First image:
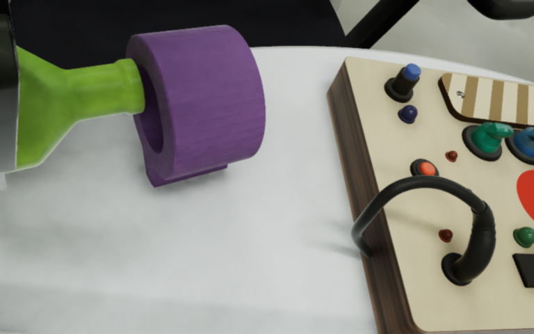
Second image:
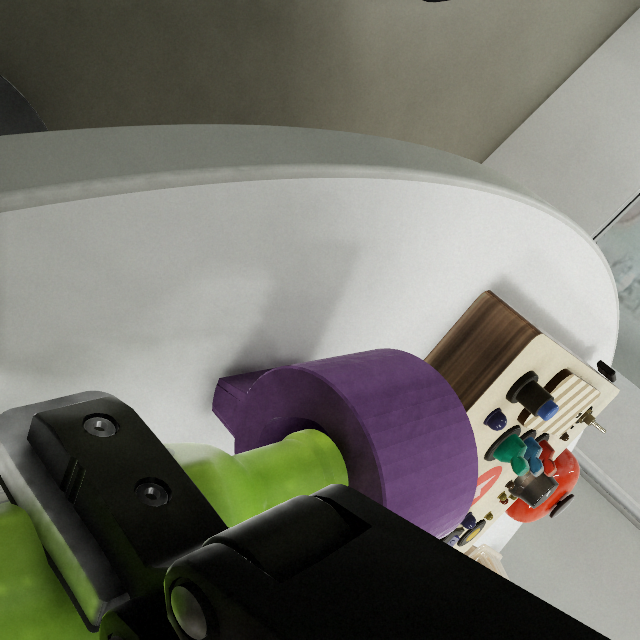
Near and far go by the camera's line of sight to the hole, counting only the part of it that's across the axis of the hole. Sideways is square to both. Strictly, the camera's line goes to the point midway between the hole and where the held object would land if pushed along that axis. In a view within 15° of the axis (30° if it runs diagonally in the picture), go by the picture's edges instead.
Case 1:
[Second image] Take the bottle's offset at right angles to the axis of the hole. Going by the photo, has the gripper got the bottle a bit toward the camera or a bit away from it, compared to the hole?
A bit toward the camera, 10 mm.
